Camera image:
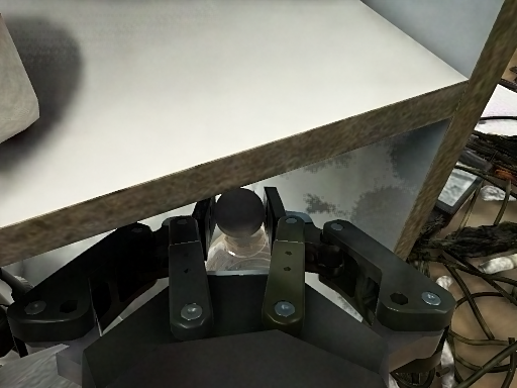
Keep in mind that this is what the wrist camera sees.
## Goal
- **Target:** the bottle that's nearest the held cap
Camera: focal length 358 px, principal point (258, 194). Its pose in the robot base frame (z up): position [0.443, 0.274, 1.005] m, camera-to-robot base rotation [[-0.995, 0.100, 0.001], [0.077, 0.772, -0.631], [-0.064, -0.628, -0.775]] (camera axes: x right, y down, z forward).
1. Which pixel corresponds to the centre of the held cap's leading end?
(239, 215)
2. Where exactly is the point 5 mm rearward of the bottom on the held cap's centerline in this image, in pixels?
(239, 212)
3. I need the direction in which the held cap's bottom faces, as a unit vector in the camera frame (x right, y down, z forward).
[-0.03, 0.43, 0.90]
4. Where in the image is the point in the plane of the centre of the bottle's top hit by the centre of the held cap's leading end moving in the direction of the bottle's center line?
(241, 225)
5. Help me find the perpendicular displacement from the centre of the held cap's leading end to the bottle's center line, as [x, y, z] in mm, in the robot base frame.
[-0.9, 2.7, 0.0]
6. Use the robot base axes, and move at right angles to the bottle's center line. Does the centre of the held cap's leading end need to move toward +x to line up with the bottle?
No
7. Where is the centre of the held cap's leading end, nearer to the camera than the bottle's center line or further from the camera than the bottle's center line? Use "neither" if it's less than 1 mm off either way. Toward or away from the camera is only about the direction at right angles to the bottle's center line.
Further
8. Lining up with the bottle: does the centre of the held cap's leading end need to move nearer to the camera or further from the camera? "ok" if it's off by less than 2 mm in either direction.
Nearer
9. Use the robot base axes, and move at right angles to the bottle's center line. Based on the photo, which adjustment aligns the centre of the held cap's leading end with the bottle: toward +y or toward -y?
+y
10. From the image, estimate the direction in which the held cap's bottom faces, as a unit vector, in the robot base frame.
[0.07, -0.23, -0.97]
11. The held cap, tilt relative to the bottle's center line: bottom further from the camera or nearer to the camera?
Further
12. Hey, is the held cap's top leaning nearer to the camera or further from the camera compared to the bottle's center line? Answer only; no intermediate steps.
Nearer
